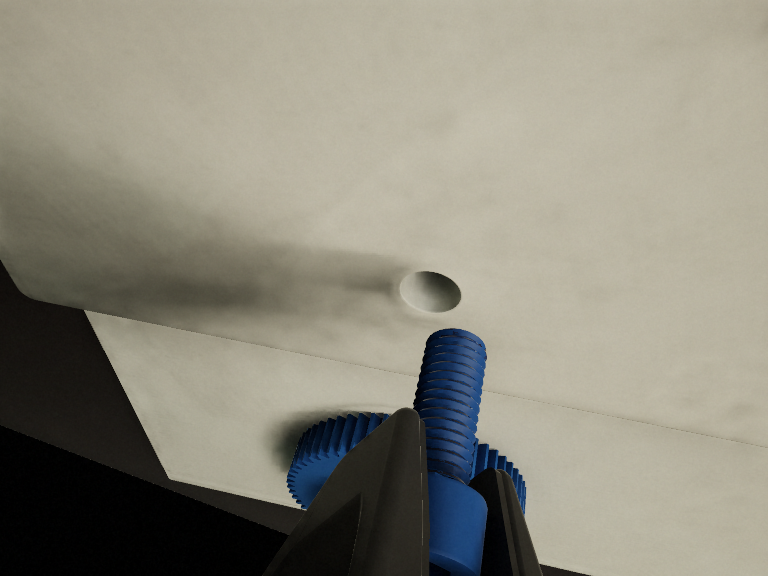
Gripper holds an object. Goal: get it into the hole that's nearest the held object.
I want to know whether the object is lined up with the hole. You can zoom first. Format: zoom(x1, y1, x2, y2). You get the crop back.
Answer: zoom(250, 136, 690, 576)
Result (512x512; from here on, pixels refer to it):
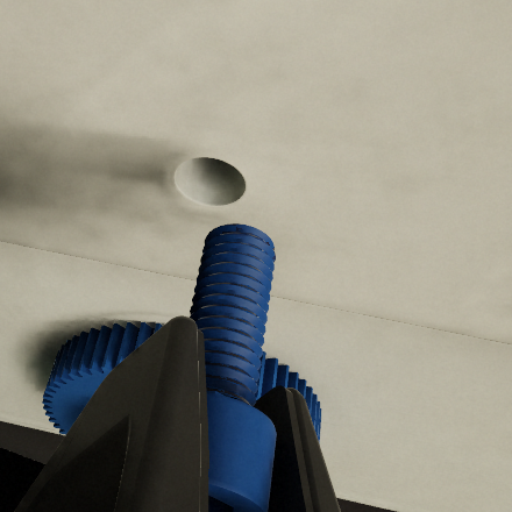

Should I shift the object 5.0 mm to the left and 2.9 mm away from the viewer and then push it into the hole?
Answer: Yes. It's already straight, so go ahead.
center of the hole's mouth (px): [209, 183]
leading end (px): [240, 245]
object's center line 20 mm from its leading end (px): [211, 413]
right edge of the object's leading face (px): [276, 252]
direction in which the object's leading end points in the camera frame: [0.21, -0.76, 0.62]
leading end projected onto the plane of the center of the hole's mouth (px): [252, 175]
